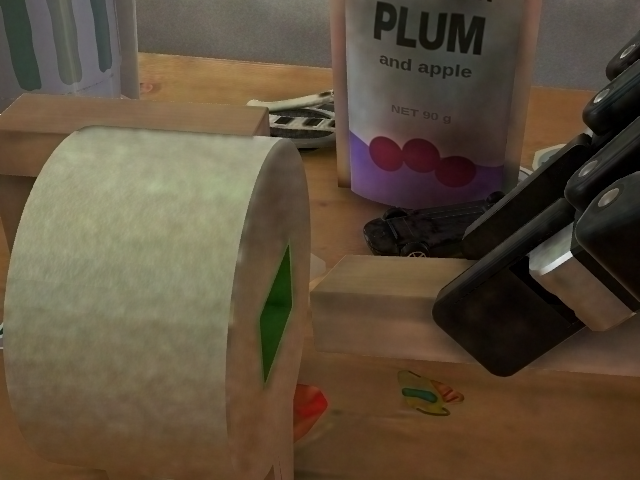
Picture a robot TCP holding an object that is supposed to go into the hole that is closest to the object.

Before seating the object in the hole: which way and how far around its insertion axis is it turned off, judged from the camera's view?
clockwise 14°
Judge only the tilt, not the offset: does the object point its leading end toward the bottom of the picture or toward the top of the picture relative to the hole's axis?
Down
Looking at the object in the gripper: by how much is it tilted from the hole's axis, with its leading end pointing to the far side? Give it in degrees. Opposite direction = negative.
11
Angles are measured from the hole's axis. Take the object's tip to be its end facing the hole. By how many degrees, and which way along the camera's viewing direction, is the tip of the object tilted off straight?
11° away from the camera
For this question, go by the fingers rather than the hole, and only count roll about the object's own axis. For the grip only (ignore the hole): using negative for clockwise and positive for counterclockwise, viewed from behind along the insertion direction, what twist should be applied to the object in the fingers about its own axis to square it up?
10°
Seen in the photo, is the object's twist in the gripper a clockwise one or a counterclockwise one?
It's a clockwise twist.
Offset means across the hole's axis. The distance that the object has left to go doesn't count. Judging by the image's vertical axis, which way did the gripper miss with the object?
Up
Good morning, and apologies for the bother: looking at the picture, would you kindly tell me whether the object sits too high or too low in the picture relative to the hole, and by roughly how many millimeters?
Too high, by 3.7 mm
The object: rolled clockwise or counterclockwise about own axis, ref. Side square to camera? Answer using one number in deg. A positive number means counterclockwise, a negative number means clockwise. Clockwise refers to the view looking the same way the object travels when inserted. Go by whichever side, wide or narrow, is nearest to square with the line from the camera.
24
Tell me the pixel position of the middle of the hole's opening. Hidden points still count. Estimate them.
(277, 311)
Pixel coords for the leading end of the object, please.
(330, 301)
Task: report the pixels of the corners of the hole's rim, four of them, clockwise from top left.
(288, 243), (292, 305), (264, 384), (259, 318)
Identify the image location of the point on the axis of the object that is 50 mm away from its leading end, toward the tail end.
(551, 314)
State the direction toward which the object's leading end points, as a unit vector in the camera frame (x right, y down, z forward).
[-0.93, -0.03, 0.36]
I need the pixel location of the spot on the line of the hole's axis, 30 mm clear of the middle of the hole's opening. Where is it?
(404, 324)
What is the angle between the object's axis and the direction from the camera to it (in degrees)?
70°
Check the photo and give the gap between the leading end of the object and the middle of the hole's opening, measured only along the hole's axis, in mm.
12.4 mm
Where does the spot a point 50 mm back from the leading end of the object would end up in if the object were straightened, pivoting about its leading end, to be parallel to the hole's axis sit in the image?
(551, 322)
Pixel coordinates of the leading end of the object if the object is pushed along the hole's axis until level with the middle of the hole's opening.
(278, 296)
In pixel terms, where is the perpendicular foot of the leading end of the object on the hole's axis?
(329, 317)
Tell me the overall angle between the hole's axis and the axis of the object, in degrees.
12°
